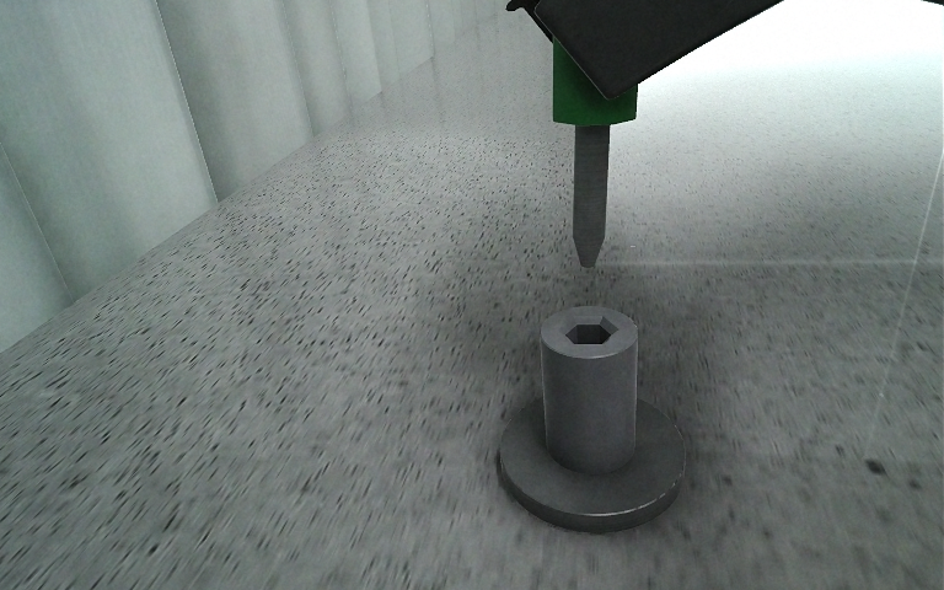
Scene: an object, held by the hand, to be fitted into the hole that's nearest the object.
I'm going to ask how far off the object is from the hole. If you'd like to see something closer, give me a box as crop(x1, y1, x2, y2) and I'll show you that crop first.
crop(400, 130, 720, 450)
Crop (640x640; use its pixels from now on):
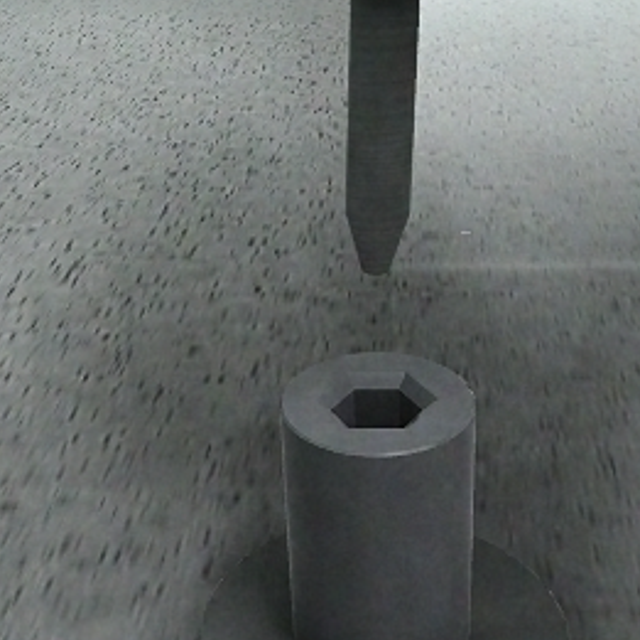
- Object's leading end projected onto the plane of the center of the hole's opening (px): (377, 382)
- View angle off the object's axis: 67°
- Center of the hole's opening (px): (376, 399)

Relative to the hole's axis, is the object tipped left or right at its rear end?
Right

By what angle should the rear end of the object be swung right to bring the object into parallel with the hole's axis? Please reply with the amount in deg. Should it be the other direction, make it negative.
-3
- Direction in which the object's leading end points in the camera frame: [0.05, 0.90, 0.42]
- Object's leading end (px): (375, 271)
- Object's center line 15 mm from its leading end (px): (380, 140)

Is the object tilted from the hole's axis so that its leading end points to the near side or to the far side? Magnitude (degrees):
4° to the near side

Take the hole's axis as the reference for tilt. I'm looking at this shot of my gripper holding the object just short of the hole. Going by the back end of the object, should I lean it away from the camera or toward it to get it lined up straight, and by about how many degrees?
Toward the camera, 4°
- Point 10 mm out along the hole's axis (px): (374, 322)

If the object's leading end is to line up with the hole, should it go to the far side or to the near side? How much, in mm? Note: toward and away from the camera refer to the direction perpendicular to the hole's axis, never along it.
3.7 mm to the near side

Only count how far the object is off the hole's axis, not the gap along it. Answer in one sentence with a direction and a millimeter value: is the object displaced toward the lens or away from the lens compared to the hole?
It is displaced 3.7 mm away from the lens.
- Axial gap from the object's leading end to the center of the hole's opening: 14.4 mm
